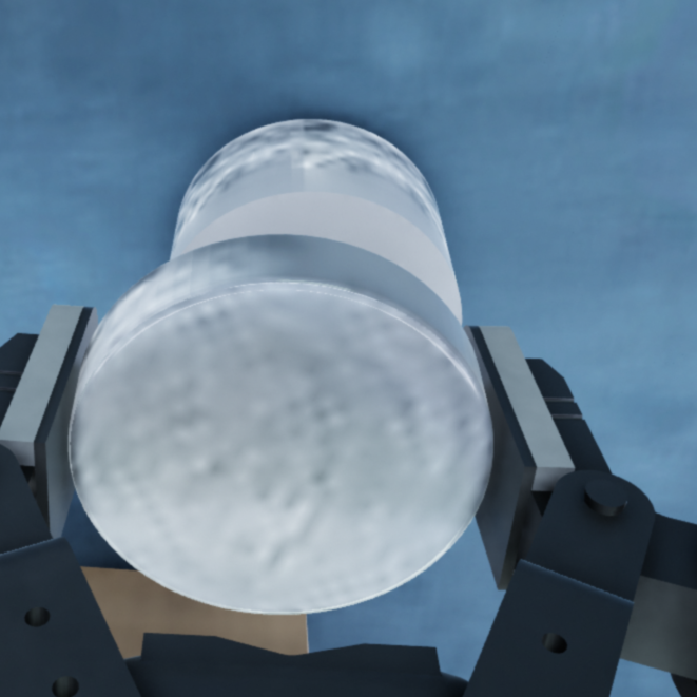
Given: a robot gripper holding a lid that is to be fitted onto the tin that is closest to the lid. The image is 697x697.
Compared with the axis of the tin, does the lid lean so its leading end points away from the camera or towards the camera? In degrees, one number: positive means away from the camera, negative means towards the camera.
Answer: 1
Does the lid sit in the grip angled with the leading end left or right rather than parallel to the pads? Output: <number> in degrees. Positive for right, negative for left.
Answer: 0
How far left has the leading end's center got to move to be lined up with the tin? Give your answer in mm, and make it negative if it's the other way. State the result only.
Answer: -5.4
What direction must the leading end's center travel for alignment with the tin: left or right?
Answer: Right
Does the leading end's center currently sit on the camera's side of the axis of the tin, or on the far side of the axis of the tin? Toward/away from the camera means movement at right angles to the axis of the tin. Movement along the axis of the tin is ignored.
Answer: Camera's side
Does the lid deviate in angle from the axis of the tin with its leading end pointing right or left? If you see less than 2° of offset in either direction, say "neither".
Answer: neither
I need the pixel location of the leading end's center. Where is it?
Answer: [278, 411]
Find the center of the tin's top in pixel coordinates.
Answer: [309, 326]
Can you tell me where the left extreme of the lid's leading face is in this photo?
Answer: [78, 413]
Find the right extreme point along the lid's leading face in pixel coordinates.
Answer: [481, 410]
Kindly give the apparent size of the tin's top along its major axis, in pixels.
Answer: 302 px
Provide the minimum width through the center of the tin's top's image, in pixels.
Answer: 248 px
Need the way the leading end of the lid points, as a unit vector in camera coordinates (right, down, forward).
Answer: [0.03, -0.46, 0.89]
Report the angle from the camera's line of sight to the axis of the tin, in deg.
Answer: 34°
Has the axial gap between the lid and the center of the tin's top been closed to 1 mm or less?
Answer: No
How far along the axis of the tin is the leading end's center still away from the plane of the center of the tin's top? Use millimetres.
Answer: 43.0 mm
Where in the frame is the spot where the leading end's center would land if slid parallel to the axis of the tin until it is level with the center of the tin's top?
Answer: [281, 268]
